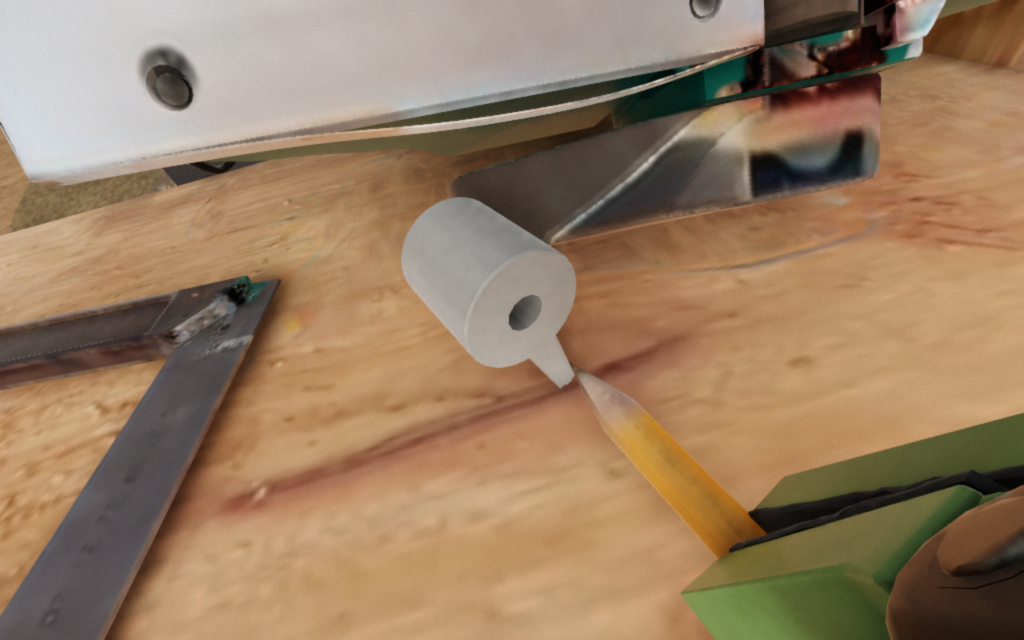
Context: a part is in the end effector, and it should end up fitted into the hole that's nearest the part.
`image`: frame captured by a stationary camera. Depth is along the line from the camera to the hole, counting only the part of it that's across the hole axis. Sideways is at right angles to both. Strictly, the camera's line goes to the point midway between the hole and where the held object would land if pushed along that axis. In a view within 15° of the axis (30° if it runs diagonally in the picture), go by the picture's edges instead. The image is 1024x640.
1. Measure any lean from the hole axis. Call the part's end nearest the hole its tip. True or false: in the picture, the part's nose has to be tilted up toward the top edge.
False
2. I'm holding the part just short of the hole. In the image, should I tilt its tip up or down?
Down
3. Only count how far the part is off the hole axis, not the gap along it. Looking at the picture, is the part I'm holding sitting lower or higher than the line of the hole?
lower
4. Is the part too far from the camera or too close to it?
Too far from the camera, by 1.4 mm.
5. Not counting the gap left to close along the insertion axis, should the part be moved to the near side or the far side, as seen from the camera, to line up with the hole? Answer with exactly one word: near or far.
near
